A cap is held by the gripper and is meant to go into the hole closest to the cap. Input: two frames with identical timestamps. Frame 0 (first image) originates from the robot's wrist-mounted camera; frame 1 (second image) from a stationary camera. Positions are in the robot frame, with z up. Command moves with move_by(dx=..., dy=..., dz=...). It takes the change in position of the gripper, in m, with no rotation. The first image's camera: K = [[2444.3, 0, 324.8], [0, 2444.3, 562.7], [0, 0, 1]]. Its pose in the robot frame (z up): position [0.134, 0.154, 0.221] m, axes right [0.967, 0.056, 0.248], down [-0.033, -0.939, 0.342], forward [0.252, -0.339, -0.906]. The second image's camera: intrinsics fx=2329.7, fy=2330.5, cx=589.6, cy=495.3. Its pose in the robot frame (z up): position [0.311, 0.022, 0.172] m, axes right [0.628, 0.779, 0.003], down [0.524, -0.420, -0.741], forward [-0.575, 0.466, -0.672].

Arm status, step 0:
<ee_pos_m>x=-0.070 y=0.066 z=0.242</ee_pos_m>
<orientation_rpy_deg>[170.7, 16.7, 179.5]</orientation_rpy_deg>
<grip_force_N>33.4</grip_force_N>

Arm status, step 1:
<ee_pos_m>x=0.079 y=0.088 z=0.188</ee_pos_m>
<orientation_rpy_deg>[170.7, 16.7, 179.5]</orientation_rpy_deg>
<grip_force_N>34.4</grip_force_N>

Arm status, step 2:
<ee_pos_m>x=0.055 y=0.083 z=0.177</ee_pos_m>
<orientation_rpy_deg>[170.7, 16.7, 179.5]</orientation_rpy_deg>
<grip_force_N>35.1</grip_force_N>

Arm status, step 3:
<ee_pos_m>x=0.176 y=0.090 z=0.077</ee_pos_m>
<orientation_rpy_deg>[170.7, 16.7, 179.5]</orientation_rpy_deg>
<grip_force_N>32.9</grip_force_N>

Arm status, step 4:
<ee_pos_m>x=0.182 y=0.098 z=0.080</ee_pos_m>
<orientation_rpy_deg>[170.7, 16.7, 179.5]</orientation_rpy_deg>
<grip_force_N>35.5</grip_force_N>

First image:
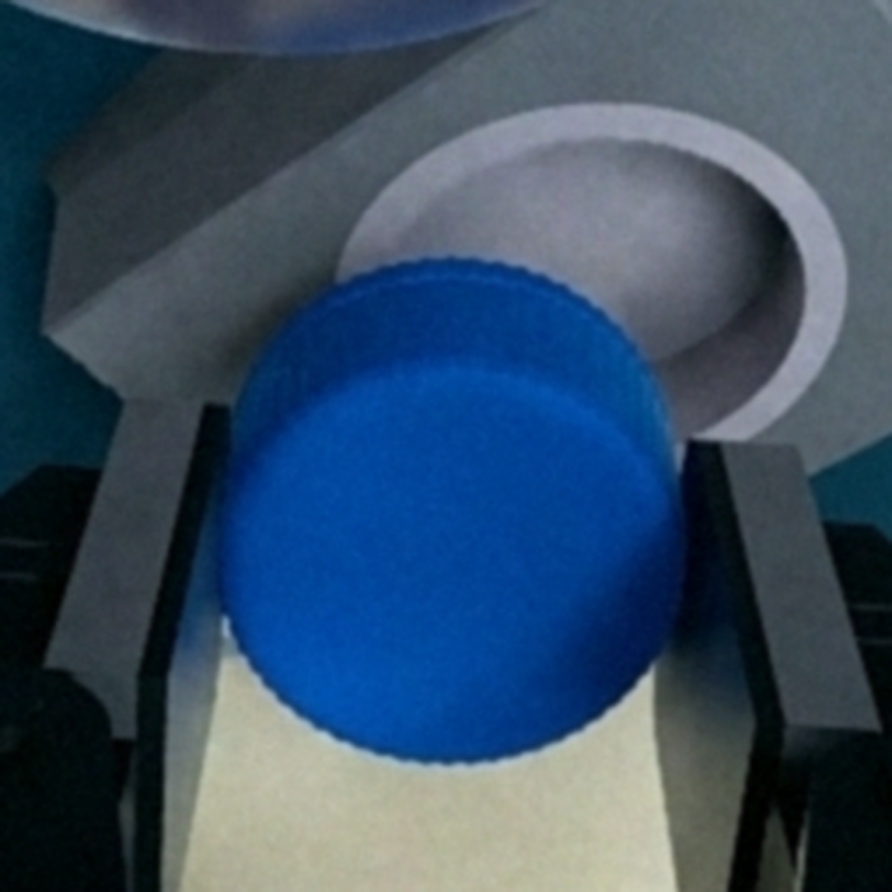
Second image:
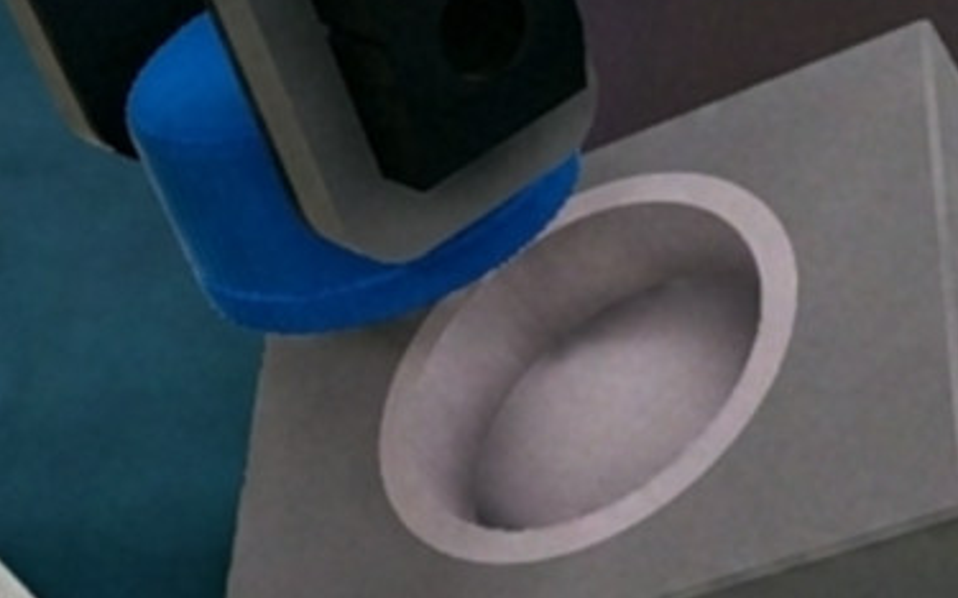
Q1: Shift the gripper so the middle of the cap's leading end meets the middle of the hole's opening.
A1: move_by(dx=0.013, dy=0.008, dz=-0.010)
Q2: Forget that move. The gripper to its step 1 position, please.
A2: move_by(dx=-0.103, dy=-0.010, dz=0.108)
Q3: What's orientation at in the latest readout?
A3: [170.7, 16.7, 179.5]
